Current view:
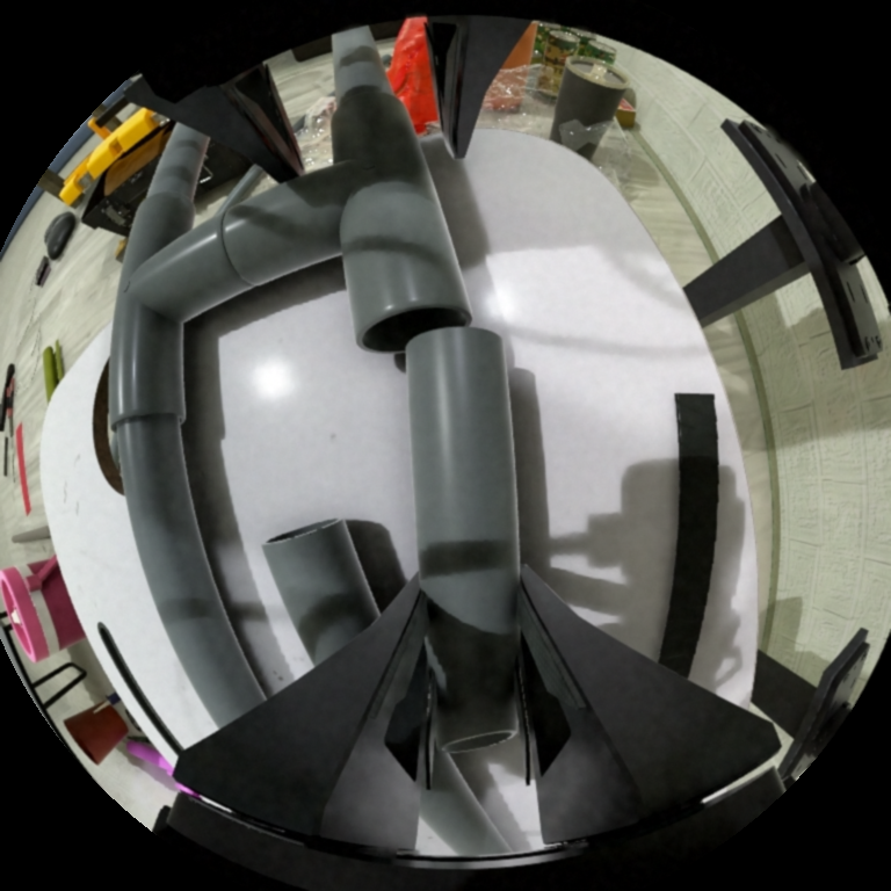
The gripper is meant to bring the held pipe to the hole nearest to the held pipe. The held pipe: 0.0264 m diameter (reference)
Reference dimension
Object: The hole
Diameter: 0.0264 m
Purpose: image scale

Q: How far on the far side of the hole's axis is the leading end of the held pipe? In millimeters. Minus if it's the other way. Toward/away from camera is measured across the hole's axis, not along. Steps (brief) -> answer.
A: Leading end at [454, 346], hole at [414, 331]
Gap along the axis ≈ 5.8 mm
Pushed straight in, it lands at [449, 326]
Its miss has a component of 3.2 px further from the camera
Scale that way ≈ 1.31 px/mm
Offset = 3.2 / 1.31 = 2.4 mm
=> 2.4
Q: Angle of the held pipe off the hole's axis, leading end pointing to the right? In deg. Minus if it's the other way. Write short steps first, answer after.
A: Leading end at [454, 346]
50 mm back along its center line: [467, 534]
If it were straight, that would be at [495, 528]
The difference has a component of 29.4 px to the left
At about 3.82 px/mm, that's 29.4 / 3.82 = 7.7 mm
Its tail end leans asin(7.7 / 50) = 9° that way, so its leading end points to the right
=> 9
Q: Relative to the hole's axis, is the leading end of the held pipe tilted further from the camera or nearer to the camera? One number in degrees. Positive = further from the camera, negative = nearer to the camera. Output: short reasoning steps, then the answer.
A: If it were straight, the held pipe would be seen about 73° from end-on
It's seen about 69° from end-on
Its tail end leans 73 - 69 = 4° nearer to the camera, so its leading end points further from the camera
=> 4
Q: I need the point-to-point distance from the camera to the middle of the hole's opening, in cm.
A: 9.1 cm
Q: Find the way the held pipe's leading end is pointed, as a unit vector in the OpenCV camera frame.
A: [-0.06, -1.00, 0.07]
